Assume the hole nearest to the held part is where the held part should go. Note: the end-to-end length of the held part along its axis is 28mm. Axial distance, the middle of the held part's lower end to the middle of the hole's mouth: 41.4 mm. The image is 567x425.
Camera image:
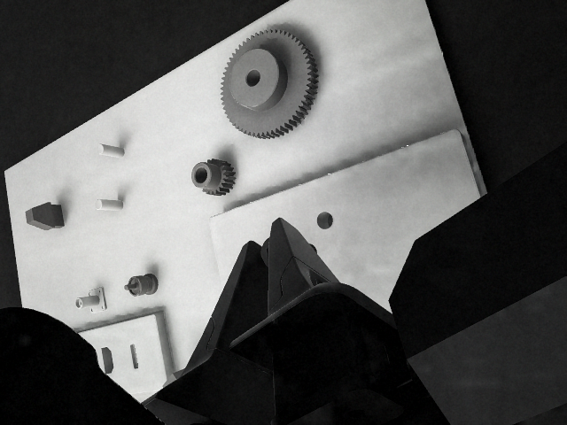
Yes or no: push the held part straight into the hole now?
No. Tilt the held part's tail end 3 deg down in the image, pivoting on its leading end. Move the held part 15.1 mm up in the image and 10.4 mm away from the camera. Then slide it straight in.
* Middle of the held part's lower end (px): (308, 252)
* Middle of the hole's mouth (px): (324, 220)
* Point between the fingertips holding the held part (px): (270, 238)
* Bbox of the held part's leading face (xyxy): [300, 243, 317, 262]
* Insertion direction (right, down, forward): [0.49, 0.03, 0.87]
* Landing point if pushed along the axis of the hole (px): (344, 248)
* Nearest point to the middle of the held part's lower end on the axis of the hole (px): (286, 219)
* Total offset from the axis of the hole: 18.3 mm
